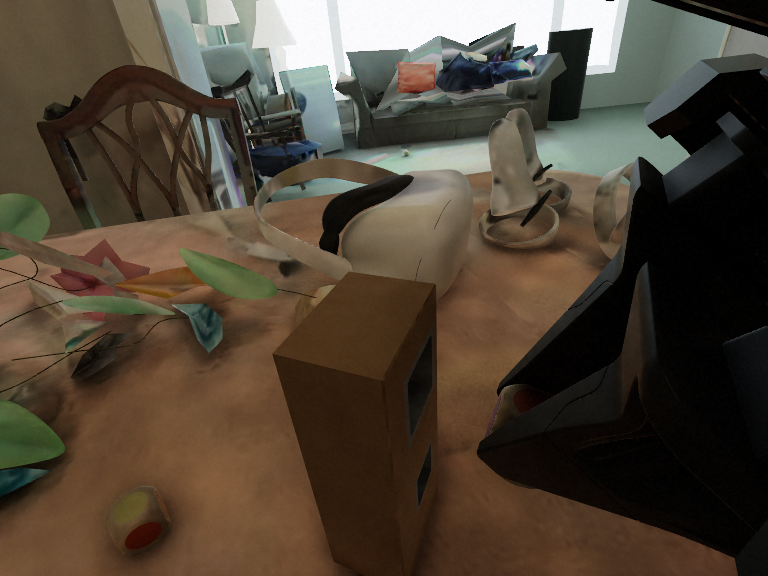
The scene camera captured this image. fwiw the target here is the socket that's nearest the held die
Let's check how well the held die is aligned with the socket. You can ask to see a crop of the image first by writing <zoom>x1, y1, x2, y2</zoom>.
<zoom>290, 280, 540, 530</zoom>
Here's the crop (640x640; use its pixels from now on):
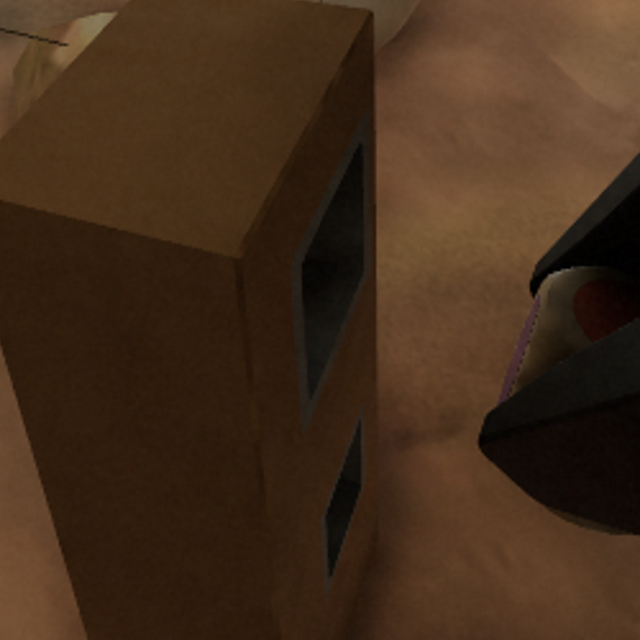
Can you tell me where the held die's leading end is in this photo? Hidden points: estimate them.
(517, 355)
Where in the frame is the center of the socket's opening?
(336, 267)
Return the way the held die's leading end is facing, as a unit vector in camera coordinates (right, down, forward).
[-0.90, -0.33, 0.28]
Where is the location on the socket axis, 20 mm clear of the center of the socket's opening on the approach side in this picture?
(480, 302)
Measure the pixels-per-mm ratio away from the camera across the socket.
1.7
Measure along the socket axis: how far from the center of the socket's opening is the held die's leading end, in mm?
26.5 mm
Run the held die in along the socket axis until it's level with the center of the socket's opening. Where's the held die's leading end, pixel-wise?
(305, 301)
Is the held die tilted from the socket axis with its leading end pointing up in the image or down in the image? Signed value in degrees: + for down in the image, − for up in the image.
-9.6
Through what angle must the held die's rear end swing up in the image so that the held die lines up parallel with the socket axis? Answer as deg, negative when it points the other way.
+9.6
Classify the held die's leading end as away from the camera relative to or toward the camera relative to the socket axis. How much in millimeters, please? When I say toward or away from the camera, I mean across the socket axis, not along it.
12.5 mm toward
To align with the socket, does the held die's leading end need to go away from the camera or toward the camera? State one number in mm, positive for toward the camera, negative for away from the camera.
-12.5
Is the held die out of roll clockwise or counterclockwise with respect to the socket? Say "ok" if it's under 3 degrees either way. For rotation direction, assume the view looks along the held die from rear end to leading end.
Clockwise
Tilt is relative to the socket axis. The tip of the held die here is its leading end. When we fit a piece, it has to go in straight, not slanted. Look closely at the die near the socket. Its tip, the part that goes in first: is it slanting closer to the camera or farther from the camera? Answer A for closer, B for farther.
A
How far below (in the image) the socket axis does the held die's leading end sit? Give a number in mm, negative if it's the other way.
+5.2
